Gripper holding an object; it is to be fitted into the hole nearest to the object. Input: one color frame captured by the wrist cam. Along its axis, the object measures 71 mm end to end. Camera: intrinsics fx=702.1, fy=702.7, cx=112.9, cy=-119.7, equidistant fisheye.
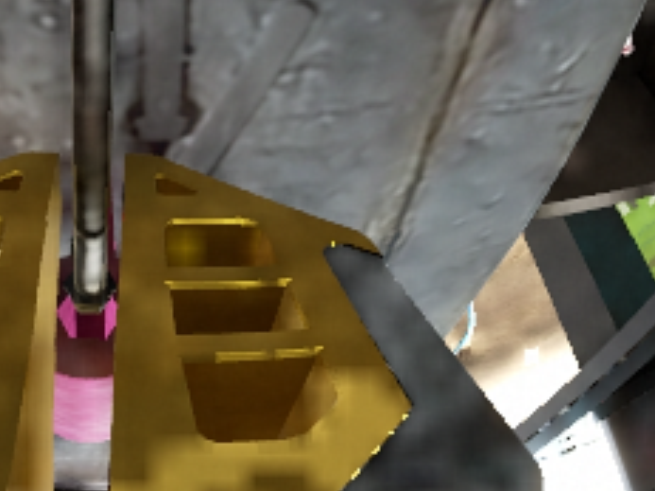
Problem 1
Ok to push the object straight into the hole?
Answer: Yes. It's lined up and straight, so guide it straight in.
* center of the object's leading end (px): x=90, y=297
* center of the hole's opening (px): x=89, y=313
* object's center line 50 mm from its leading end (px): x=92, y=84
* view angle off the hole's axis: 28°
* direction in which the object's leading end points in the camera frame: [-0.03, 0.89, 0.45]
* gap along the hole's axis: 5 mm
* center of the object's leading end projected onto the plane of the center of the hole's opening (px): x=89, y=311
